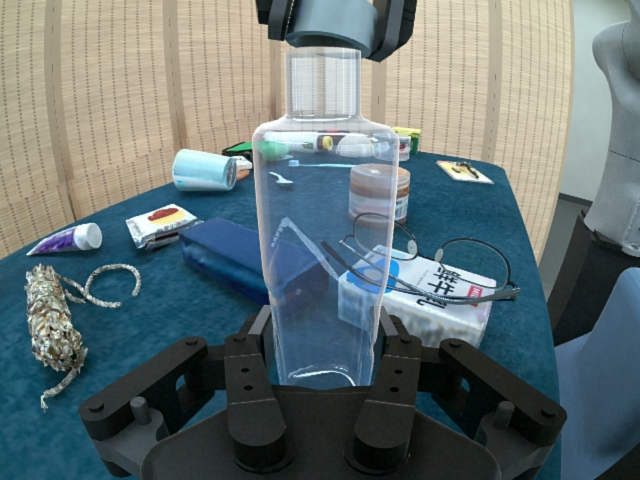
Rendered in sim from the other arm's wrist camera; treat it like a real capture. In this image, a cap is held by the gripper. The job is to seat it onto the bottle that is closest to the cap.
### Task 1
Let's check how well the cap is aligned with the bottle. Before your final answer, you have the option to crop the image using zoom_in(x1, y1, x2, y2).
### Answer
zoom_in(240, 0, 390, 150)
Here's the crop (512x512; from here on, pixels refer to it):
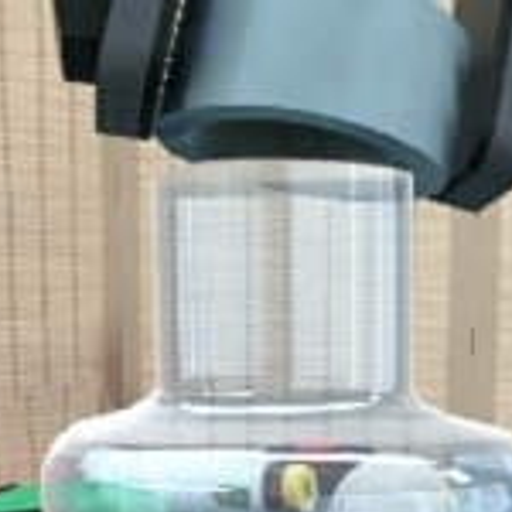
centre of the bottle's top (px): (278, 179)
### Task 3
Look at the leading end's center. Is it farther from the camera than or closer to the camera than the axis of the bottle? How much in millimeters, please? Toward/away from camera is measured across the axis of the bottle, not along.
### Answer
Hard to tell from this view: somewhere between 6.0 mm farther and 17.0 mm farther. I'd look again from closer, or from another side.
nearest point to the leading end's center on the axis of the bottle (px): (277, 134)
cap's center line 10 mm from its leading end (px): (315, 82)
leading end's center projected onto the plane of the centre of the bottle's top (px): (299, 197)
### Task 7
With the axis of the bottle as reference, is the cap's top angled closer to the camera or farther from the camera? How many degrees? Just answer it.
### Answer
7 degrees farther
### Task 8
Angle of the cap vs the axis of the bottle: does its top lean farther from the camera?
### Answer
yes
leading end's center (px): (299, 157)
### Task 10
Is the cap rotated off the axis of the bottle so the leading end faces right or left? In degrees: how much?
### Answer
11 degrees left
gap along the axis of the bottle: 4.8 mm
